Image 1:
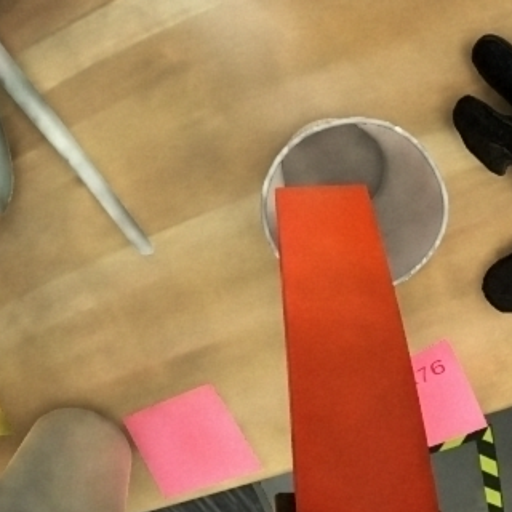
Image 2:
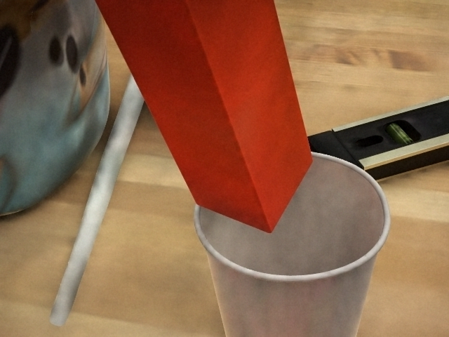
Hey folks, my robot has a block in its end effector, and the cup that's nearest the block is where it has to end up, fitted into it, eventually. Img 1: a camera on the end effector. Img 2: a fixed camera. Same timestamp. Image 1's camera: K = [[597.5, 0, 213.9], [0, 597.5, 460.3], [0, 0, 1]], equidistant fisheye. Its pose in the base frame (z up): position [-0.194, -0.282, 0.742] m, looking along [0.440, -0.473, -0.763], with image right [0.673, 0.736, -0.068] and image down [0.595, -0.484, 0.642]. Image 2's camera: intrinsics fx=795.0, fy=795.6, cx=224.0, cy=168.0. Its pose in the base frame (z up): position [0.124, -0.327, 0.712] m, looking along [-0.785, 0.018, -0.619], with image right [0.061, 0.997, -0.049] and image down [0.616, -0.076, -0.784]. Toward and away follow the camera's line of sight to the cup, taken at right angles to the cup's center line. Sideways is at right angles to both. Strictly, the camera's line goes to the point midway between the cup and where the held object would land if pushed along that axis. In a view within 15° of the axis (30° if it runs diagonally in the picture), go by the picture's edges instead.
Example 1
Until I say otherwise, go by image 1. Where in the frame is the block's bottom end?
(320, 222)

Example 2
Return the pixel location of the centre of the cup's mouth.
(356, 211)

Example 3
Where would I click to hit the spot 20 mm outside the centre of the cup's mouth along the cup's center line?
(364, 225)

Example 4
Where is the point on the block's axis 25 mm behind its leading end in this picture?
(327, 262)

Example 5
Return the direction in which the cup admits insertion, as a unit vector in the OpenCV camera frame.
[0.07, -0.64, 0.76]

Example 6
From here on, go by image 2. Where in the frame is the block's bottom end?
(254, 183)

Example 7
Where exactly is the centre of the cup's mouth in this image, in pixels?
(291, 208)

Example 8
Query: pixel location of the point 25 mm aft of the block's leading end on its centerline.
(242, 147)

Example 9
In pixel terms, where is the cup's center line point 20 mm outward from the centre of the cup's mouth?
(291, 169)

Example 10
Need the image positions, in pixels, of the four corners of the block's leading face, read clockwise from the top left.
(240, 135), (314, 160), (271, 235), (195, 205)

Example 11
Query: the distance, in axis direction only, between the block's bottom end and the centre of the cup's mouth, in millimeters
8.3

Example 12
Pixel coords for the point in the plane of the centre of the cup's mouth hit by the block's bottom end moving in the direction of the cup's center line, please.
(255, 198)

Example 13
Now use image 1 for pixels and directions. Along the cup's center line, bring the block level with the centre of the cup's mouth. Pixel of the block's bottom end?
(318, 216)

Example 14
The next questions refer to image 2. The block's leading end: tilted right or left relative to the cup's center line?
right

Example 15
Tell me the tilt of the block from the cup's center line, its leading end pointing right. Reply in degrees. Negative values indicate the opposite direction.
+9.8

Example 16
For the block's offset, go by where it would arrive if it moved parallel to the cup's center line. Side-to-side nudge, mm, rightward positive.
14.7 mm

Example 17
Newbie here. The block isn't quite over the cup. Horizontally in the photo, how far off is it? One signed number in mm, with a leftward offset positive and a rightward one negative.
+14.7 mm

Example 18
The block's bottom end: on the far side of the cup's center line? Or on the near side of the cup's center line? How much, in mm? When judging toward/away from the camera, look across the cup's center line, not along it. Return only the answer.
6.4 mm to the far side

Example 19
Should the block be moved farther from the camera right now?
No

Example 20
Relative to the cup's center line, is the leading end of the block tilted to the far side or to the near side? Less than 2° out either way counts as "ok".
far side

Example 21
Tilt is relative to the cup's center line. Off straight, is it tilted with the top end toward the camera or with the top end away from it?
Top toward
